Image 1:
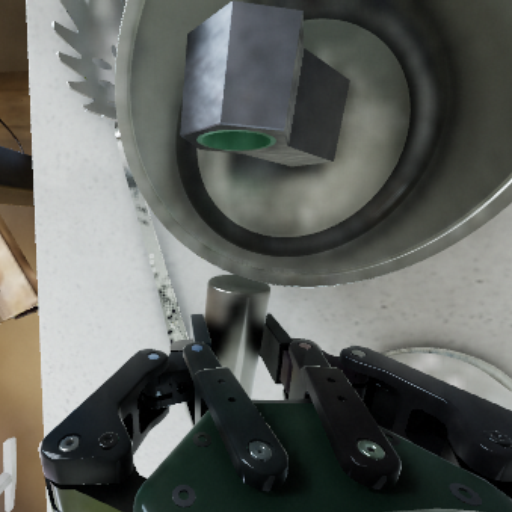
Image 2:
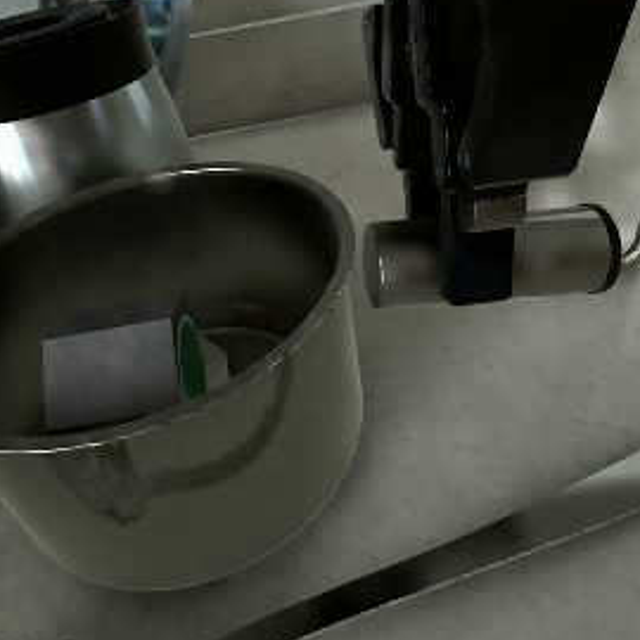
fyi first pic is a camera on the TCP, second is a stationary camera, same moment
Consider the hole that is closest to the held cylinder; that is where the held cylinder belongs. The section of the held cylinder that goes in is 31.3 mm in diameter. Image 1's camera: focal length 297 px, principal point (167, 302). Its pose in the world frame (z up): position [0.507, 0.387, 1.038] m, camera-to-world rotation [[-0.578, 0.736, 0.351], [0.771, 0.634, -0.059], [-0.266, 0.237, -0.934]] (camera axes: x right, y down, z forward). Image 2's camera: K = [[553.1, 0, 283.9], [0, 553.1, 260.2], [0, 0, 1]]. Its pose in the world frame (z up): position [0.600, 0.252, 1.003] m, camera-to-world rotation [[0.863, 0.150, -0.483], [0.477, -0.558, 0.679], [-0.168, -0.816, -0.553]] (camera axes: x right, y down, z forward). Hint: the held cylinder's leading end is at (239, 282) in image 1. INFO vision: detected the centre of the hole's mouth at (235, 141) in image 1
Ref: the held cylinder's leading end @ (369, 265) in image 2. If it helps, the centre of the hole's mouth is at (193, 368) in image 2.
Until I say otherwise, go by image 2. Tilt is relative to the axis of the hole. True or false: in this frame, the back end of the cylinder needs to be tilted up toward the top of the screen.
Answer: True
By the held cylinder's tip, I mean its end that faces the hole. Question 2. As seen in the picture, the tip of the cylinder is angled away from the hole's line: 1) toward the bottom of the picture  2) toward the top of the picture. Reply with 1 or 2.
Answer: 2
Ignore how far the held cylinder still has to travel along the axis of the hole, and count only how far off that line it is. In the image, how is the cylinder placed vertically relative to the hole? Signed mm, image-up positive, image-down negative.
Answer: +26 mm
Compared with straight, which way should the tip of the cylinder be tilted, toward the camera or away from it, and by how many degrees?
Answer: Away from the camera, 4°
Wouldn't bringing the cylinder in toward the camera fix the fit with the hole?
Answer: No
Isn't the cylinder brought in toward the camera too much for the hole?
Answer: Yes
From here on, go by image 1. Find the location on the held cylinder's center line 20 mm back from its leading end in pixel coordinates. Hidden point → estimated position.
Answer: (234, 318)
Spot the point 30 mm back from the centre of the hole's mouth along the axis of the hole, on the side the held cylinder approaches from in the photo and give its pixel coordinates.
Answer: (228, 201)
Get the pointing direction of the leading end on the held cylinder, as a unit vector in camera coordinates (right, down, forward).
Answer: [0.04, -0.93, -0.37]
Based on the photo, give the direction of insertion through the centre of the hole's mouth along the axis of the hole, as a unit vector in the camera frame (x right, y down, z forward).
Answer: [0.07, -0.96, -0.26]
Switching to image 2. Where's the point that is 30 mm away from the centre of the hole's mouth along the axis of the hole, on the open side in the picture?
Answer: (273, 354)
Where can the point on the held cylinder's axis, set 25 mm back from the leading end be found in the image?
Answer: (439, 260)
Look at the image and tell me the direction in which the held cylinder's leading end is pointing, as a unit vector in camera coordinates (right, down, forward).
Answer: [-1.00, 0.08, -0.02]
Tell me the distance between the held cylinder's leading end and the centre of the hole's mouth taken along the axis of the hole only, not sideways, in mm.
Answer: 70 mm
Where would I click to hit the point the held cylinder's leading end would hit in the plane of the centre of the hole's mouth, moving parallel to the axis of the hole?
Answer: (179, 299)
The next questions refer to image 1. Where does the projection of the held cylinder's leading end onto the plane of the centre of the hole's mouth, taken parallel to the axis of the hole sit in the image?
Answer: (259, 127)
